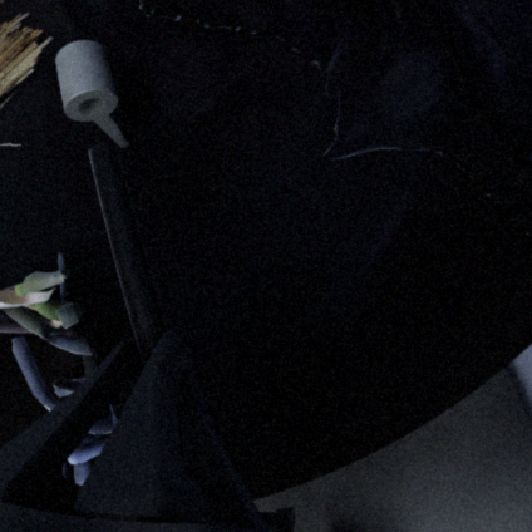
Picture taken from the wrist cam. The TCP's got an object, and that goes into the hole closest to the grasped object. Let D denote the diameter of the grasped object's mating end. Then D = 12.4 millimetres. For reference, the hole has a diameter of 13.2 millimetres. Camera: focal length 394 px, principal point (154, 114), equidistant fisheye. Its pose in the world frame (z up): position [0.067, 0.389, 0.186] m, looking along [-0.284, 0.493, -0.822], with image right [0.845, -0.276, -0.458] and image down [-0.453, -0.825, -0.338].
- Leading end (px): (102, 148)
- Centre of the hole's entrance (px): (91, 106)
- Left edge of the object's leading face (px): (88, 151)
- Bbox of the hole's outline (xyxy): [78, 98, 105, 114]
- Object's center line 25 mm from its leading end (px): (115, 202)
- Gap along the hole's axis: 23.6 mm
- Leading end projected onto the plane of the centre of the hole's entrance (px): (91, 104)
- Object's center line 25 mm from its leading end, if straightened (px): (116, 202)
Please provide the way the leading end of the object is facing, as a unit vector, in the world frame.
[0.01, 1.00, -0.01]
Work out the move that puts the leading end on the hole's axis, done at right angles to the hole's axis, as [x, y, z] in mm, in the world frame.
[-1.2, 0.0, -1.6]
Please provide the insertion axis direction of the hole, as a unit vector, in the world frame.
[0.00, 1.00, 0.00]
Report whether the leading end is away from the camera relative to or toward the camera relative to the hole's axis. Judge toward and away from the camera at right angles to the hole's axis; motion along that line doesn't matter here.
Toward
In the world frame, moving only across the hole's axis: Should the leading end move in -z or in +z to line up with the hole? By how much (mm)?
-z, 1.6 mm
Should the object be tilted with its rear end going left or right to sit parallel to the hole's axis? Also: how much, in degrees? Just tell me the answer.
Right, 1 deg
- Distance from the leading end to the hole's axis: 2.0 mm
